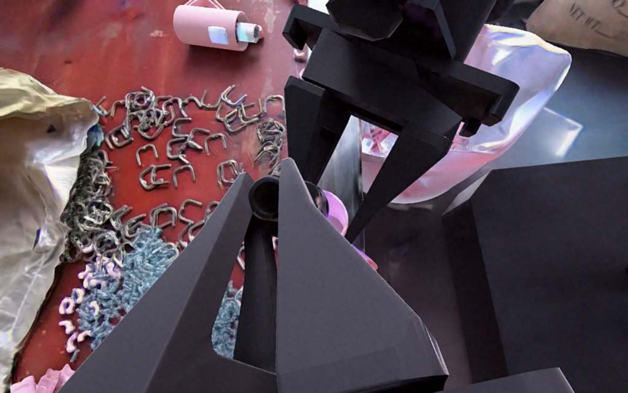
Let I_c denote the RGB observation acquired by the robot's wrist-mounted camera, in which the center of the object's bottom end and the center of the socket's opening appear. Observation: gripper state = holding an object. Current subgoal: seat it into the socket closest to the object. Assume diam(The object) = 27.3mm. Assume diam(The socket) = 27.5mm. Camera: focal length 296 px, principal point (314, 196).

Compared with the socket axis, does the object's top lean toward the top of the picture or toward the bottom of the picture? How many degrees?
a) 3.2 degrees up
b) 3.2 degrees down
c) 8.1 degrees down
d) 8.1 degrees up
c
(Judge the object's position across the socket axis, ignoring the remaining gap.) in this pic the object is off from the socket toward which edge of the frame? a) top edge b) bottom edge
a
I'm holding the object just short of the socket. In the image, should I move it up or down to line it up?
down
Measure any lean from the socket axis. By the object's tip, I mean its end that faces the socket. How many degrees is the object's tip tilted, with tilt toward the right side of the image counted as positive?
3.5°
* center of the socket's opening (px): (317, 219)
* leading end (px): (302, 209)
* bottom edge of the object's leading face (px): (302, 237)
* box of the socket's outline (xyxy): [289, 192, 344, 247]
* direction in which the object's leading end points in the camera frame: [0.17, 0.12, 0.98]
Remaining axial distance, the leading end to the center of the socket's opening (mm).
Can't tell exactly from nearly end-on: about 0 to 13 mm. A look from the side would settle it.
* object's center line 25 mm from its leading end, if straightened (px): (293, 196)
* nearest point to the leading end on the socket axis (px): (316, 217)
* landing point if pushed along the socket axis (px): (303, 211)
